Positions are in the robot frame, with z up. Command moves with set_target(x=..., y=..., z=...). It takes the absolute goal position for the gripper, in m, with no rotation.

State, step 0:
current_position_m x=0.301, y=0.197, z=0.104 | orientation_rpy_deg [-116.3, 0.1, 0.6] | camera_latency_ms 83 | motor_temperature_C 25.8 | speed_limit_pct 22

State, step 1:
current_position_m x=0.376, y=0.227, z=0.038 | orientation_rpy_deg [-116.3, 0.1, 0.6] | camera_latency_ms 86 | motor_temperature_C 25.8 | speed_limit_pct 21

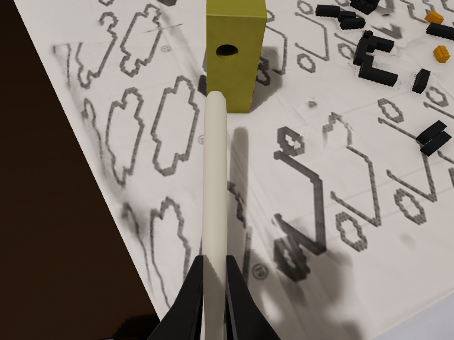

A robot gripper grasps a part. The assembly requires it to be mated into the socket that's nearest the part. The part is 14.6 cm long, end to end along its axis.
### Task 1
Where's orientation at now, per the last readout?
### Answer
[-116.3, 0.1, 0.6]

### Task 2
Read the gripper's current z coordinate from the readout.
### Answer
0.038
